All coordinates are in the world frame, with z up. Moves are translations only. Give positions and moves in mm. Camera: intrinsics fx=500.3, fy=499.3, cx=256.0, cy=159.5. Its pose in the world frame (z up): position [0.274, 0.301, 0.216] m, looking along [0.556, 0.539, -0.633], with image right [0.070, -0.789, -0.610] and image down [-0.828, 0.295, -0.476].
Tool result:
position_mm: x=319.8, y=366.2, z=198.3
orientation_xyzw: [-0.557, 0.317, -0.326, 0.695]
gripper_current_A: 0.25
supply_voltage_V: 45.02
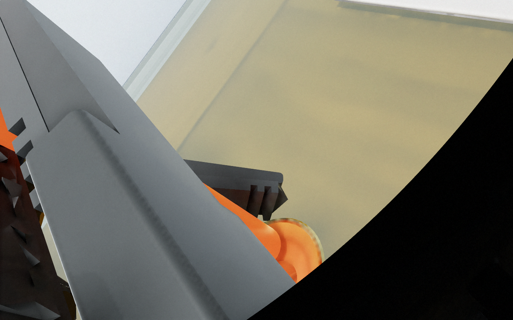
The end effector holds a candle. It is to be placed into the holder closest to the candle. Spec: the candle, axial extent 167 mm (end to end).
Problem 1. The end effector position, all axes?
x=319.8, y=366.2, z=198.3
